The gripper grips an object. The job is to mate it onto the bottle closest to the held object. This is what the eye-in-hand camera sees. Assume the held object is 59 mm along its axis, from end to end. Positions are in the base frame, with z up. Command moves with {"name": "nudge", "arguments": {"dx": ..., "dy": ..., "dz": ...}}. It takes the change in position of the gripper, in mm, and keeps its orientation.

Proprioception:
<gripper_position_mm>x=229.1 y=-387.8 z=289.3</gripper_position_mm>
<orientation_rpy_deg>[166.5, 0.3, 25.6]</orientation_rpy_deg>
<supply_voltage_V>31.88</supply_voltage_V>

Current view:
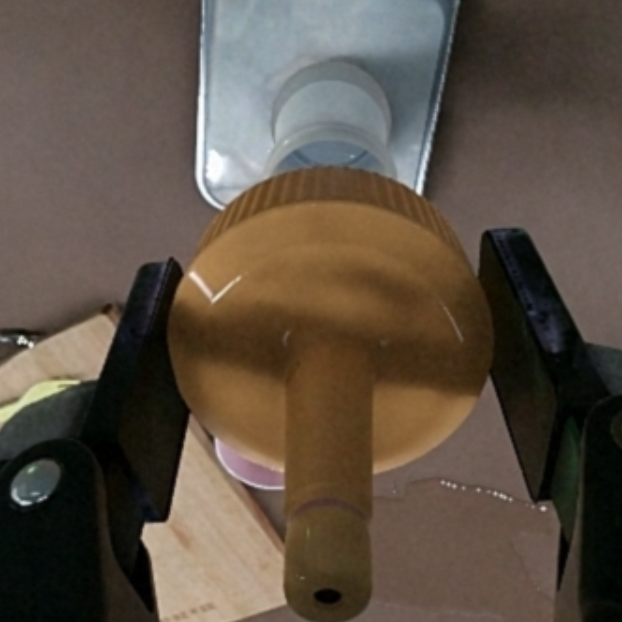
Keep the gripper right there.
{"name": "nudge", "arguments": {"dx": 0.0, "dy": 0.0, "dz": 0.0}}
